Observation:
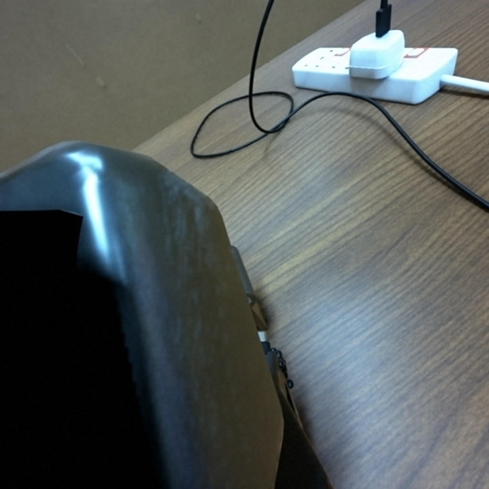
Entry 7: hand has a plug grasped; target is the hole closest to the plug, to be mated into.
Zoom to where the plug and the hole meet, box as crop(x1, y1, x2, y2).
crop(210, 270, 310, 370)
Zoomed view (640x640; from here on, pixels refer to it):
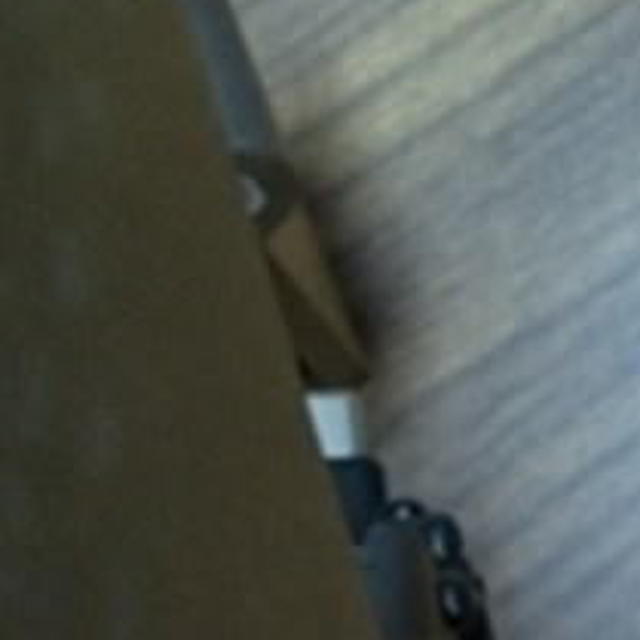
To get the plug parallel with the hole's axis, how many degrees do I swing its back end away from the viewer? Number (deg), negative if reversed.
+13
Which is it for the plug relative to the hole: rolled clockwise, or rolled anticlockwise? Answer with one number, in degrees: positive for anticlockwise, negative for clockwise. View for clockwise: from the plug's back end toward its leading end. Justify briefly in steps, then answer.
Across its leading end, its midline runs from (267, 396) to (359, 393)
Matched to the hole, that would run from (271, 406) to (356, 382)
So it's rolled about 21° clockwise
=> -21
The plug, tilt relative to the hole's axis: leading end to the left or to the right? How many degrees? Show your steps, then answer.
Leading end at (313, 394)
10 mm back along its center line: (320, 496)
If it were straight, that would be at (351, 501)
The difference has a component of 27.7 px to the left
At about 11.84 px/mm, that's 27.7 / 11.84 = 2.3 mm
Its back end leans asin(2.3 / 10) = 13° that way, so its leading end points to the right
=> right, 13 degrees
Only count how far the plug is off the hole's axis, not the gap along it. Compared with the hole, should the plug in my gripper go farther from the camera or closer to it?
It should go closer to the camera.
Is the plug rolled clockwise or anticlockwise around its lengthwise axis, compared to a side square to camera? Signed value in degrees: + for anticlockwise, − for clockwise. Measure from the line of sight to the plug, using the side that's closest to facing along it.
-2
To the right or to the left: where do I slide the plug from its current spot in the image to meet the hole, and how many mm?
To the left, 5.1 mm
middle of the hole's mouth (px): (193, 218)
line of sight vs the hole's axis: 60 degrees
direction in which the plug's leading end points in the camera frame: [-0.02, -0.58, 0.82]
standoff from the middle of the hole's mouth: 17.8 mm
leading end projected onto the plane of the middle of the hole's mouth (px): (253, 227)
